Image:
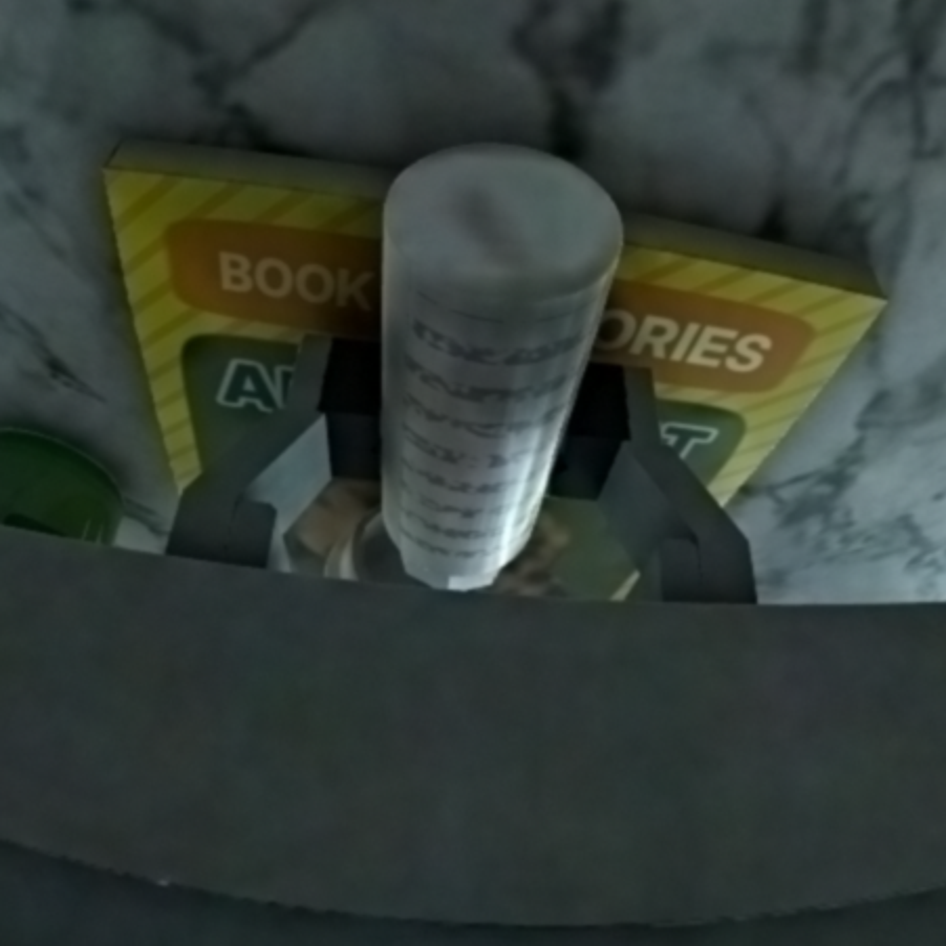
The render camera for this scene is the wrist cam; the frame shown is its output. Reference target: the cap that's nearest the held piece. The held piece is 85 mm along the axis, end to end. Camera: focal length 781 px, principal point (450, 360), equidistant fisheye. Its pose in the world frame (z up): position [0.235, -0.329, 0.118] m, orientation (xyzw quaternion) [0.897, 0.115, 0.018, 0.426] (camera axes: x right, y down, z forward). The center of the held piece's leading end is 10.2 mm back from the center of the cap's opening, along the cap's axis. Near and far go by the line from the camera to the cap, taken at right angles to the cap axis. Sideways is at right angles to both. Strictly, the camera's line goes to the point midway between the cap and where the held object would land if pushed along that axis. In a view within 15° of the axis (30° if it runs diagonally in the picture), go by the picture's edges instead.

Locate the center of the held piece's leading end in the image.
(453, 541)
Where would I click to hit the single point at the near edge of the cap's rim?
(385, 599)
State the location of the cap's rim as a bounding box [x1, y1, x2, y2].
[360, 504, 474, 612]
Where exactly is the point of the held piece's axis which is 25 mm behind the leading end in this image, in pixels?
(464, 477)
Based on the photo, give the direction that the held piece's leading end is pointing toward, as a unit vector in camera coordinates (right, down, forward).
[-0.07, 0.64, 0.76]
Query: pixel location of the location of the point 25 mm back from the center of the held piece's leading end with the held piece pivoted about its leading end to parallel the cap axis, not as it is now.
(500, 480)
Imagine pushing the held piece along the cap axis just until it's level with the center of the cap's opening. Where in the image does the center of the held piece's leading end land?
(437, 561)
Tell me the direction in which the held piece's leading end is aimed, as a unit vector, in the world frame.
[0.15, -0.99, 0.01]
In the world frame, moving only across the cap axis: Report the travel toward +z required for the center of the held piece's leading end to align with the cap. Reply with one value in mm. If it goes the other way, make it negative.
-0.1
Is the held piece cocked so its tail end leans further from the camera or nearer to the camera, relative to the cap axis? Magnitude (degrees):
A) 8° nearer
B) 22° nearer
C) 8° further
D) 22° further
A
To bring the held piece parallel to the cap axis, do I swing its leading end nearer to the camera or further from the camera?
Nearer
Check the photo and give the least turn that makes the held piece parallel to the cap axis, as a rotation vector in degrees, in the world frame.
[-1, 0, -15]
